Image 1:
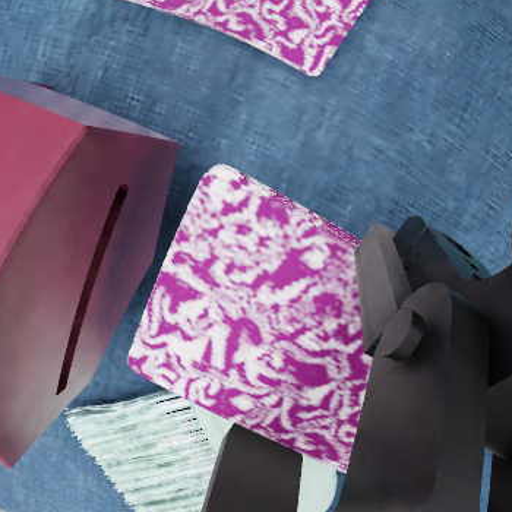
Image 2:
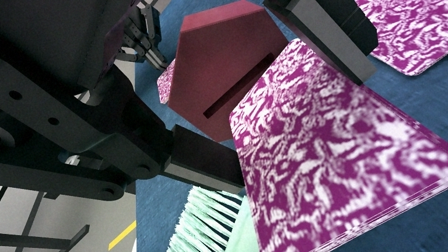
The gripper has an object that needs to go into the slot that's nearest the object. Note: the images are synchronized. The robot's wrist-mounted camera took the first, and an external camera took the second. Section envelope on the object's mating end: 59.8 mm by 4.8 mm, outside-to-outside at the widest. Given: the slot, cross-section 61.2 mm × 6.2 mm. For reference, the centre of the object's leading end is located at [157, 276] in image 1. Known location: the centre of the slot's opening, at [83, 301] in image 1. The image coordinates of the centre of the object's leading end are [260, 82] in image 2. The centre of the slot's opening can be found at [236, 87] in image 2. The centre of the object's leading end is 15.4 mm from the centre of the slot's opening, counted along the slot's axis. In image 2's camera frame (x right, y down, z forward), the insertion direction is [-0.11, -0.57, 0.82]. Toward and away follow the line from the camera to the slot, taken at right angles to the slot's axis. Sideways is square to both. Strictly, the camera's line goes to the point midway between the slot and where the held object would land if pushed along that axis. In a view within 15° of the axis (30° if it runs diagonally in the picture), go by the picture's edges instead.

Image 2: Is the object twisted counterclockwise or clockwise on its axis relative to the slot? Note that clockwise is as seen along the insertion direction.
counterclockwise
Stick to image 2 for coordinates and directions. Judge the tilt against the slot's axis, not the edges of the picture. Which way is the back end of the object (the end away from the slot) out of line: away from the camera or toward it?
Away from the camera
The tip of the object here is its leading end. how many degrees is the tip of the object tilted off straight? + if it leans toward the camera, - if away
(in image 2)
+3°
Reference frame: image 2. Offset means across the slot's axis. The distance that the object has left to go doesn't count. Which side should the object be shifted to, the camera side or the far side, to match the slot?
The far side, 3.7 mm.
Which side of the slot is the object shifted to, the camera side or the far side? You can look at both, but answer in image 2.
The camera side, 3.7 mm.
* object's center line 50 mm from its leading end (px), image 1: [347, 377]
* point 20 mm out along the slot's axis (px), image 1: [152, 339]
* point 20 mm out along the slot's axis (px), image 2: [242, 102]
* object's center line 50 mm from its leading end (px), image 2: [292, 138]
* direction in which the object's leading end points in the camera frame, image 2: [-0.12, -0.60, 0.79]
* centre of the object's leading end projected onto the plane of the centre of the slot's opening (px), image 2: [254, 72]
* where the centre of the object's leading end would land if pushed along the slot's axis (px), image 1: [101, 247]
